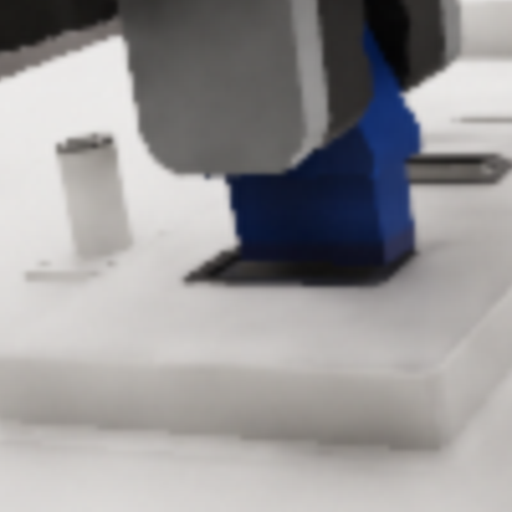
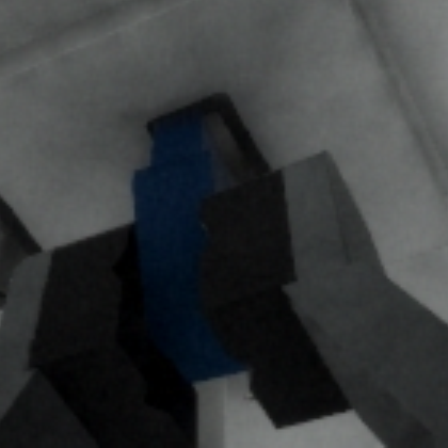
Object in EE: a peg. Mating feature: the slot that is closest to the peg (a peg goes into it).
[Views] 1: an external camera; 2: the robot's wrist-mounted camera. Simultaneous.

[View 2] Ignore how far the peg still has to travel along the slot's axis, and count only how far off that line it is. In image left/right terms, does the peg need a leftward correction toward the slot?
No

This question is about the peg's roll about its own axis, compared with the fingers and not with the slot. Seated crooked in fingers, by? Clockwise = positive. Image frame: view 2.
+5°

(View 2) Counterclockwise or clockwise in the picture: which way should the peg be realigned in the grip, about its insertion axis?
counterclockwise

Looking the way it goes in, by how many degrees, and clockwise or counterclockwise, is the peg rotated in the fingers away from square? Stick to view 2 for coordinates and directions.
It's rotated 5° clockwise away from square.

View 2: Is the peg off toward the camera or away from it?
toward

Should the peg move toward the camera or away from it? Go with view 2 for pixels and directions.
away

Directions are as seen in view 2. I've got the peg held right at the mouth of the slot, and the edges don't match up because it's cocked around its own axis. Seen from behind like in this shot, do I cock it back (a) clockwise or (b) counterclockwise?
b

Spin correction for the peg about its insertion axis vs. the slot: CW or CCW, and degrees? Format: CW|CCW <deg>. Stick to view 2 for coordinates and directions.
CCW 6

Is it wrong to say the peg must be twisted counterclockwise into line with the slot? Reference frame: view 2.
No
